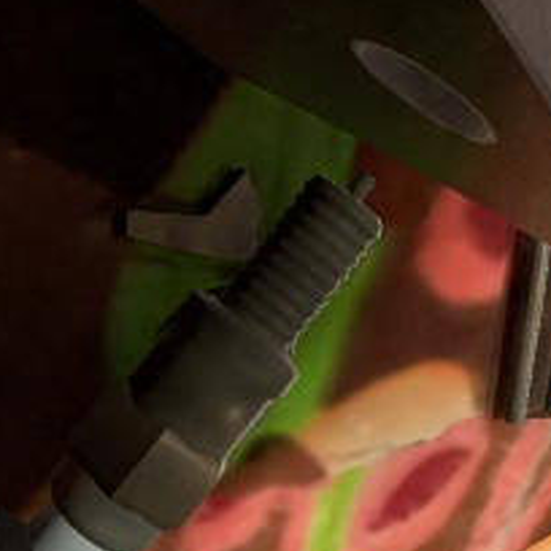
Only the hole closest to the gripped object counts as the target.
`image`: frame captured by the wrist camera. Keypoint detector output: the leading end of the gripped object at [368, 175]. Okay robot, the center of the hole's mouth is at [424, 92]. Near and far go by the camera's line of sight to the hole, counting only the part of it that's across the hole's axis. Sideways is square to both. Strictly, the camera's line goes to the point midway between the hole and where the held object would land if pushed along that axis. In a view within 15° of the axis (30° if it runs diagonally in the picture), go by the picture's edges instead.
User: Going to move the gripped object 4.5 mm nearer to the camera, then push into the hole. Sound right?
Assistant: No. Swing the gripped object's back end 3° to the right, pivoting on its leading end. Then make that move, and guide it straight in.
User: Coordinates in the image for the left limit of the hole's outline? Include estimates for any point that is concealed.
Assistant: [358, 48]
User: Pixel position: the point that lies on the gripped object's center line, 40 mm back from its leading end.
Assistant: [129, 478]
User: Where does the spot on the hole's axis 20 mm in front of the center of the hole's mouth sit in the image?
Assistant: [312, 260]
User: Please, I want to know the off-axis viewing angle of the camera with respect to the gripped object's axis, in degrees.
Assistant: 83°
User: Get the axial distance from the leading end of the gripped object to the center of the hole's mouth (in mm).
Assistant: 9.4 mm
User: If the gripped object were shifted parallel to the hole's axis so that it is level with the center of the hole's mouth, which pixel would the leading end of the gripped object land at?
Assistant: [417, 99]
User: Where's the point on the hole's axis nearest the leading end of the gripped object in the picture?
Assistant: [373, 171]
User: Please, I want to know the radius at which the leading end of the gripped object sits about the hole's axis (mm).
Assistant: 4.5 mm
